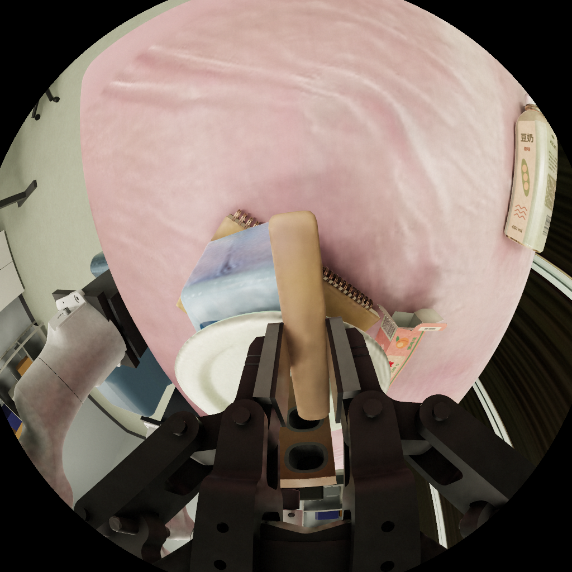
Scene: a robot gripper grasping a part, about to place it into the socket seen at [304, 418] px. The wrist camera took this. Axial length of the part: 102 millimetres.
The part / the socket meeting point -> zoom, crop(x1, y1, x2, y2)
crop(250, 290, 410, 450)
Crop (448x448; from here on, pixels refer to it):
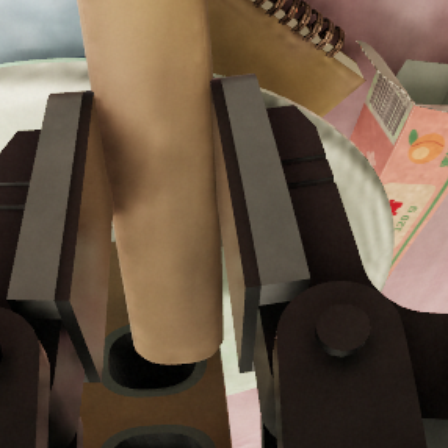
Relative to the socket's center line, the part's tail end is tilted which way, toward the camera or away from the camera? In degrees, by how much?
away, 11°
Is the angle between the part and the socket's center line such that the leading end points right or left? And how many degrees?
left, 6°
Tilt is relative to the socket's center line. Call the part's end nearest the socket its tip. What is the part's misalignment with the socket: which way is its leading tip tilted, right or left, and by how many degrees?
Left, 6 degrees
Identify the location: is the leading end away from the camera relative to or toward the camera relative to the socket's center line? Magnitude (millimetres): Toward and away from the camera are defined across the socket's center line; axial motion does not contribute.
toward, 10.5 mm
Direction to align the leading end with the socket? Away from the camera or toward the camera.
away
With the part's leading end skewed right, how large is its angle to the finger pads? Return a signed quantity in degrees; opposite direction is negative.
0
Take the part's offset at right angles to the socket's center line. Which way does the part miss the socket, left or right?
right
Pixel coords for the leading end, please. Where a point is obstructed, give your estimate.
(178, 340)
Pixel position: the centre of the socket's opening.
(151, 358)
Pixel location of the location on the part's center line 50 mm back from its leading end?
(158, 138)
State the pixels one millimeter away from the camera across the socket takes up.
3.5
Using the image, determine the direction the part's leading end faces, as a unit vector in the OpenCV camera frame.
[0.13, 0.95, 0.29]
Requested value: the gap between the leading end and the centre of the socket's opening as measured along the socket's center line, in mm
25.6 mm
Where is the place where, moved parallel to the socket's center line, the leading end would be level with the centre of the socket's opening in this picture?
(190, 385)
